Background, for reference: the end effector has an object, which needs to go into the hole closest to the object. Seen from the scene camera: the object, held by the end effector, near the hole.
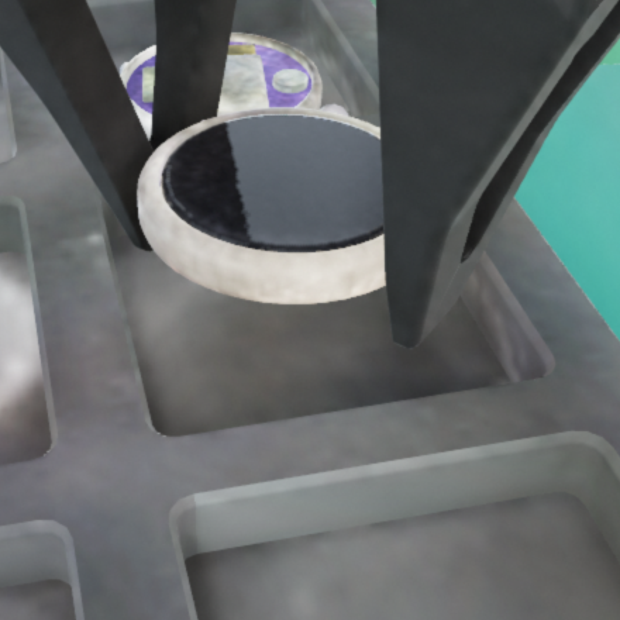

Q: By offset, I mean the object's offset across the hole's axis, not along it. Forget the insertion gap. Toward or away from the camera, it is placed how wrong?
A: Too much toward the camera
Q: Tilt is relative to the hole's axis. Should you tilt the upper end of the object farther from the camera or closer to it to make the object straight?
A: closer
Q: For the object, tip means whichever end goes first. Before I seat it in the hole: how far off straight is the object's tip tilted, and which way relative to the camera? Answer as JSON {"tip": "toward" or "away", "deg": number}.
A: {"tip": "toward", "deg": 2}
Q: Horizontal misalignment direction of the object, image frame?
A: left
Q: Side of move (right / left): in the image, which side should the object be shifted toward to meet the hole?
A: Right
